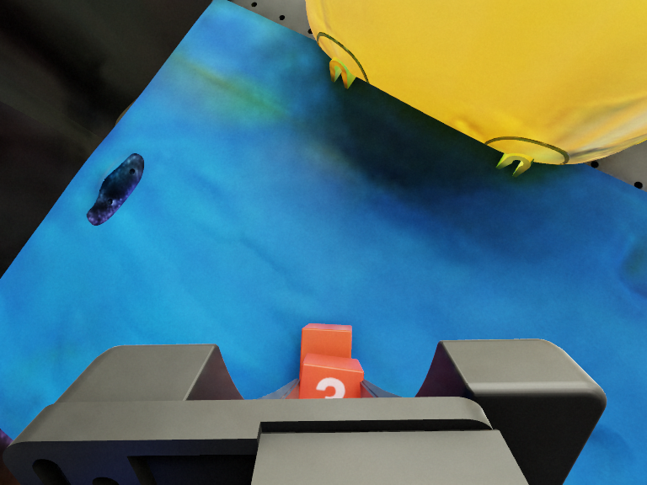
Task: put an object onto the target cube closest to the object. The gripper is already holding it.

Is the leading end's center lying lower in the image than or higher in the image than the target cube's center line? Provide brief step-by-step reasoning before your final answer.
Leading end at [329, 383], target cube at [325, 355]
Gap along the axis ≈ 2.0 mm
Pushed straight on, it lands at [329, 382]
Its miss has a component of 26.4 px toward the bottom of the picture
Scale that way ≈ 1.84 px/mm
Offset = 26.4 / 1.84 = 14.3 mm
Answer: Lower

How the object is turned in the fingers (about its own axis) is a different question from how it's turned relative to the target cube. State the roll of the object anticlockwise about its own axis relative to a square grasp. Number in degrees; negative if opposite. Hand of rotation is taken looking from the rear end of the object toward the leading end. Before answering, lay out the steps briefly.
Across its leading end, its midline runs from [303, 379] to [355, 386]
Square in the fingers, that would run from [303, 383] to [355, 383]
So it's rolled about 8° clockwise
Answer: -8

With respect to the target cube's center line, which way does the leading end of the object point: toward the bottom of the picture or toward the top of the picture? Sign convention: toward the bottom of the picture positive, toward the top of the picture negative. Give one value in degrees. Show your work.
Leading end at [329, 383]
20 mm back along its center line: [329, 394]
If it were straight, that would be at [326, 395]
The difference has a component of 1.2 px toward the top of the picture
At about 2.16 px/mm, that's 1.2 / 2.16 = 0.6 mm
Its rear end leans asin(0.6 / 20) = 2° that way, so its leading end points toward the bottom of the picture
Answer: 2

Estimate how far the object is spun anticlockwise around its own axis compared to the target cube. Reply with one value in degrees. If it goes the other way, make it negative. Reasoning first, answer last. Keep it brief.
Across its leading end, its midline runs from [303, 379] to [355, 386]
Matched to the target cube, that would run from [303, 382] to [355, 384]
So it's rolled about 4° clockwise
Answer: -4

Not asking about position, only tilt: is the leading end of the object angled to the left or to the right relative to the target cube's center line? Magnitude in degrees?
4 degrees left

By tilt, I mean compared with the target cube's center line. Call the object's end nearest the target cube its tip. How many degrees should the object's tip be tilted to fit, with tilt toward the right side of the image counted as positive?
4°
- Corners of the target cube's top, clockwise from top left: [301, 327], [352, 330], [350, 385], [298, 381]
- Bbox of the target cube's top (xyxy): [298, 327, 352, 385]
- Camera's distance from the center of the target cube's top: 18.1 cm
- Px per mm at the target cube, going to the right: 1.7
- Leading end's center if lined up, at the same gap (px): [325, 356]
